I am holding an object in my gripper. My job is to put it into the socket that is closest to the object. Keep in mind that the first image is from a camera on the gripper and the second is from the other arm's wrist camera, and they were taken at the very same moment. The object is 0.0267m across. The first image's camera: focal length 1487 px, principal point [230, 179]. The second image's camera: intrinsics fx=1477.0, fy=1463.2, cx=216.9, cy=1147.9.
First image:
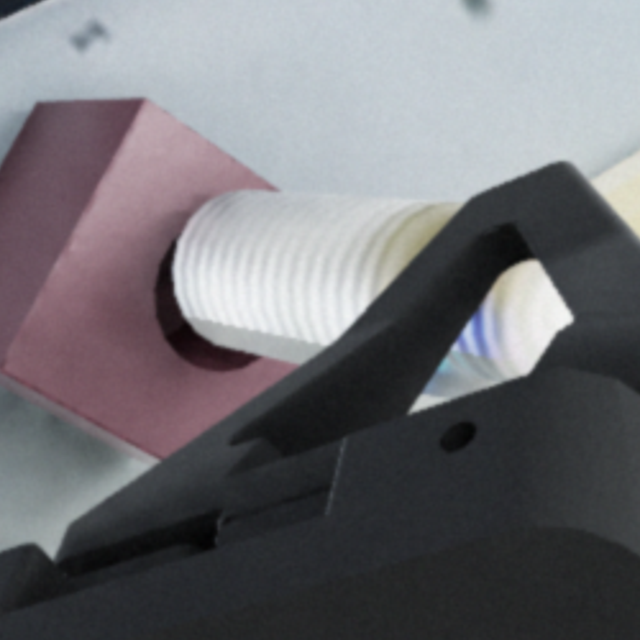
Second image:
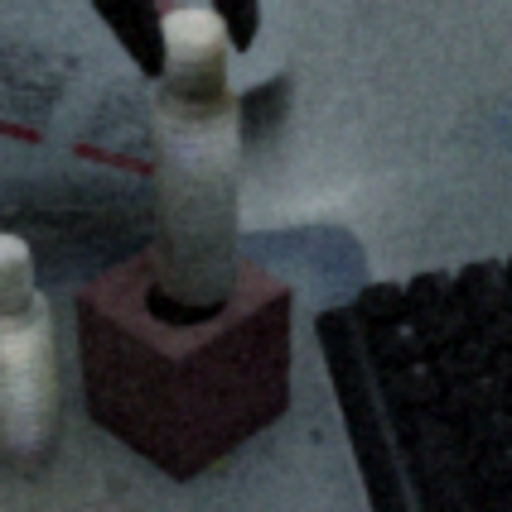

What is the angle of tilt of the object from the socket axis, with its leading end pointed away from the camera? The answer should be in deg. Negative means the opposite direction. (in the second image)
1
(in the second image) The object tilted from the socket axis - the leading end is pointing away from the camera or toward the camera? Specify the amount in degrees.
Away, 1°
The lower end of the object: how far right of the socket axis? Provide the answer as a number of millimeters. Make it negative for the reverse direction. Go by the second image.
4.9
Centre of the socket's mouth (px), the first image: [226, 292]
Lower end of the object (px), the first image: [236, 268]
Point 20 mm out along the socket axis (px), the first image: [286, 304]
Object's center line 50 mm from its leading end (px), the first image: [417, 294]
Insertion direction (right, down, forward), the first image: [-0.50, -0.03, 0.87]
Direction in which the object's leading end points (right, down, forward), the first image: [-0.51, -0.02, 0.86]
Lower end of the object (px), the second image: [199, 283]
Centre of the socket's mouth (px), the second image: [186, 299]
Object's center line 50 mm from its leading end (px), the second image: [195, 130]
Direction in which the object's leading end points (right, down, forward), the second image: [0.02, 0.41, 0.91]
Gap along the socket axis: 5.7 mm
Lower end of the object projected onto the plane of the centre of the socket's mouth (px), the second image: [200, 299]
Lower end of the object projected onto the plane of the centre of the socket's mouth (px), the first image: [219, 265]
